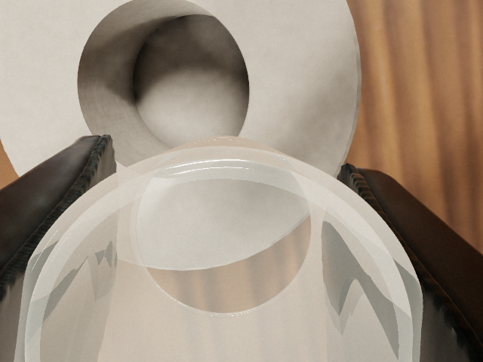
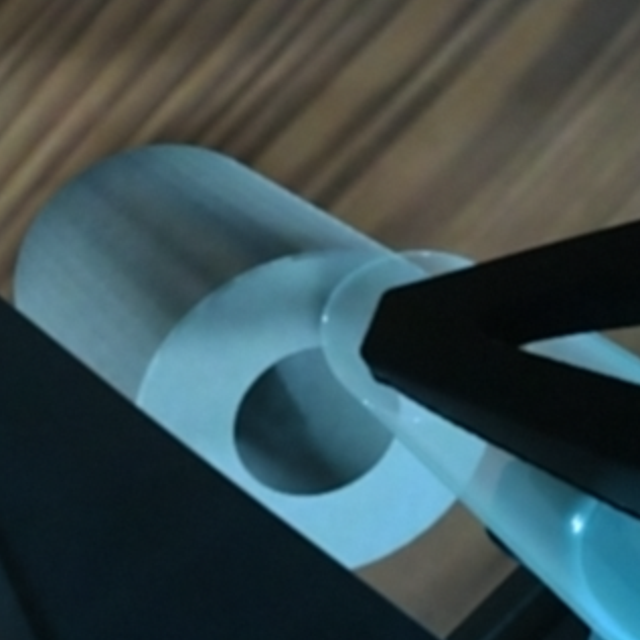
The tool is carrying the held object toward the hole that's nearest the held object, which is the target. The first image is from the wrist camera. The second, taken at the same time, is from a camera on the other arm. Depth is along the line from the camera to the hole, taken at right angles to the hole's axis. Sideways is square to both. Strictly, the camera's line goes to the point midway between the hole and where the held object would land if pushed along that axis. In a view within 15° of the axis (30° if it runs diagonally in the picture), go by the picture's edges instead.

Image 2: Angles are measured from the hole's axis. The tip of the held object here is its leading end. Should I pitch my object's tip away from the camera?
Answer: No.
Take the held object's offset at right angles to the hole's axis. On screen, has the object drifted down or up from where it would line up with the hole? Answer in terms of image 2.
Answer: Up
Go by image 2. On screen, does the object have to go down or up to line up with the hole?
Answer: Down
